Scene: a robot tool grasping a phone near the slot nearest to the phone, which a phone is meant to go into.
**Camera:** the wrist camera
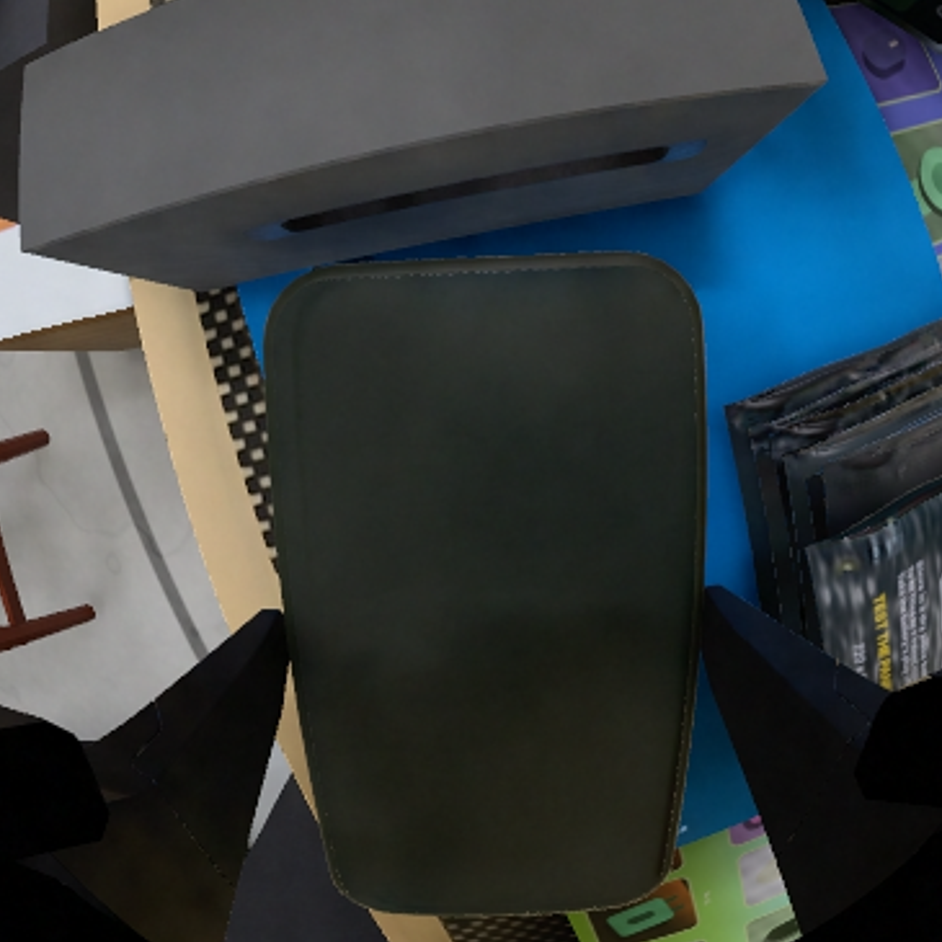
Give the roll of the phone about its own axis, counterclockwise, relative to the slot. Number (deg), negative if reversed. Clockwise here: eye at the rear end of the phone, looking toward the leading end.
-1
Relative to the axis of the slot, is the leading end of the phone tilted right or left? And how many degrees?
8° right
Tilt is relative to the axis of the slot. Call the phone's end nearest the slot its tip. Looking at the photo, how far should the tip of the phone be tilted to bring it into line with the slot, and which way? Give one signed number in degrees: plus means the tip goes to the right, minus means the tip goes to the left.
-8°
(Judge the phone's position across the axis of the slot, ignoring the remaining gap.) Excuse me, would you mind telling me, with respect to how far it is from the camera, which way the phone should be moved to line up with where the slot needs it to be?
Farther from the camera
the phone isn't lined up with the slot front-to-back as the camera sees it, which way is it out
forward, toward the camera
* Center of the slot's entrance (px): [475, 187]
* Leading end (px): [479, 258]
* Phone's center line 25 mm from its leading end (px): [485, 395]
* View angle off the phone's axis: 82°
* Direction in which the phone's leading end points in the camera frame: [-0.04, -1.00, 0.06]
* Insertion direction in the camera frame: [-0.18, -0.98, 0.09]
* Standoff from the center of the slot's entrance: 16.4 mm
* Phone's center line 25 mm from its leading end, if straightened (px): [505, 393]
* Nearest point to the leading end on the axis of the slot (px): [490, 264]
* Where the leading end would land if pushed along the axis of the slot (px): [462, 174]
